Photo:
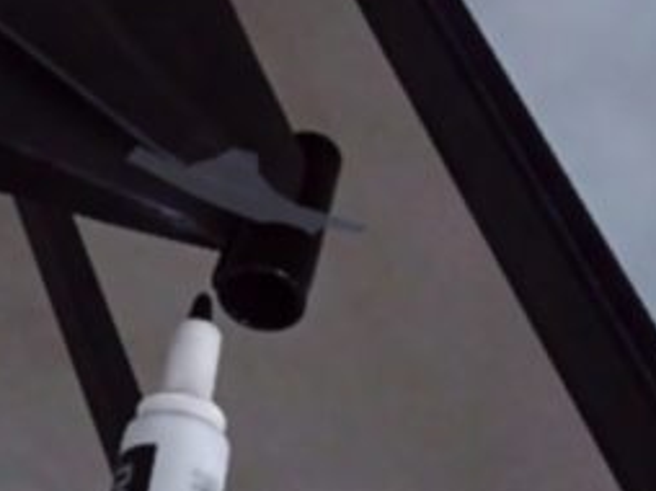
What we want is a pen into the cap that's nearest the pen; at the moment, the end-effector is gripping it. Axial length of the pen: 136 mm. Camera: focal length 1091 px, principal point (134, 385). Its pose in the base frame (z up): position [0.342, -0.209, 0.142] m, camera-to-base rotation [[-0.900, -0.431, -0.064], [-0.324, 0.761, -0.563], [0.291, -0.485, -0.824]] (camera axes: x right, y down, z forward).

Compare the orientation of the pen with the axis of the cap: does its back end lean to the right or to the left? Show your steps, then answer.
Leading end at (204, 294)
30 mm back along its center line: (173, 460)
If it were straight, that would be at (146, 443)
The difference has a component of 30.9 px to the right
At about 7.25 px/mm, that's 30.9 / 7.25 = 4.3 mm
Its back end leans asin(4.3 / 30) = 8° that way, so its leading end points to the left
Answer: right

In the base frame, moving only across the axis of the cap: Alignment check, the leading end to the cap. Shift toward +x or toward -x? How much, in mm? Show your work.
Move to the right ≈ 8.3 mm, along [-0.99, -0.01, 0.15]
Move away from the viewer ≈ -0.3 mm, along [-0.15, 0.06, -0.99]
x: 8.3 × -0.99 + -0.3 × -0.15 = -8.2 mm
Answer: 8.2 mm -x

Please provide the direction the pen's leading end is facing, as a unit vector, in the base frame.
[0.15, -0.99, -0.01]

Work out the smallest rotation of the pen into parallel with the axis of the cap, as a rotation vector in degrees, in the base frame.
[3, 1, -9]

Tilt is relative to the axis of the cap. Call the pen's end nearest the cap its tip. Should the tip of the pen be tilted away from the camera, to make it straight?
Yes

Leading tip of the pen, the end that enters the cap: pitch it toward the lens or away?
Away

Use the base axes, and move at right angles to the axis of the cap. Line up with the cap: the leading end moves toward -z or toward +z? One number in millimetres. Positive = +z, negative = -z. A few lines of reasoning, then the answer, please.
Move to the right ≈ 8.3 mm, along [-0.99, -0.01, 0.15]
Move away from the viewer ≈ -0.3 mm, along [-0.15, 0.06, -0.99]
z: 8.3 × 0.15 + -0.3 × -0.99 = 1.5 mm
Answer: 1.5

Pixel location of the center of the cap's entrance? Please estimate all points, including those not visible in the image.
(260, 299)

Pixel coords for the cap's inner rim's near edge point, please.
(270, 274)

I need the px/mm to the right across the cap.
6.5

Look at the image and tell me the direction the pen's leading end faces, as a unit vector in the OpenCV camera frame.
[0.18, -0.81, 0.56]

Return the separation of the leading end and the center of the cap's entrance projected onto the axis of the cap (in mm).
2.7

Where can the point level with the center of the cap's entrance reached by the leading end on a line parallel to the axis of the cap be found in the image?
(209, 282)

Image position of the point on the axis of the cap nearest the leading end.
(255, 312)
